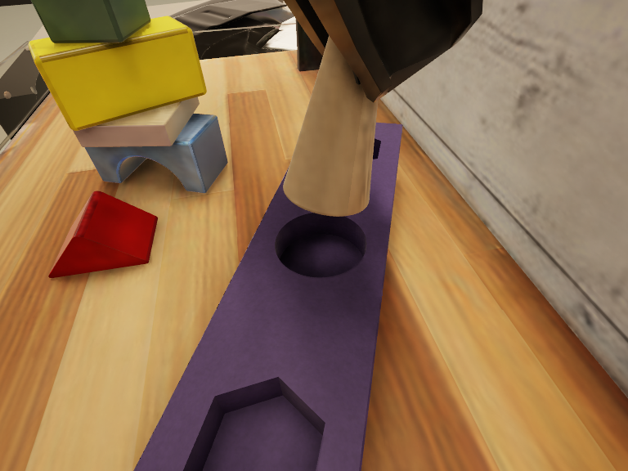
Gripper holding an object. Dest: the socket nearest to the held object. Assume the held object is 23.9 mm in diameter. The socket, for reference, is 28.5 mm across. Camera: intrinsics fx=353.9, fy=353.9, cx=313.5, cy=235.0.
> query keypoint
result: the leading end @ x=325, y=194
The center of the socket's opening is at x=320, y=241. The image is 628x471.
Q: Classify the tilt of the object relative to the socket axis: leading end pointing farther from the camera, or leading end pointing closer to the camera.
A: closer

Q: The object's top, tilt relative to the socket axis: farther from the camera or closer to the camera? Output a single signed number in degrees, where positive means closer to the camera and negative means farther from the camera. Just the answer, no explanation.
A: -9.5

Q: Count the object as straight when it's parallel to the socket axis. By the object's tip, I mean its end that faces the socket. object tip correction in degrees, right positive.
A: 11.0

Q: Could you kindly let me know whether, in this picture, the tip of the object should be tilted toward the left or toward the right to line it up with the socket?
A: The tip should be tilted toward the right.
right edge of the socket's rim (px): x=366, y=240
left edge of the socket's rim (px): x=274, y=242
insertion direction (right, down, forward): [0.04, 0.72, 0.69]
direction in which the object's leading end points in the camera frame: [-0.16, 0.81, 0.56]
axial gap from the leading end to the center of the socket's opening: 18.1 mm
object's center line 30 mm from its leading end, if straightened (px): x=324, y=84
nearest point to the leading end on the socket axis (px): x=319, y=195
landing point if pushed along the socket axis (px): x=326, y=240
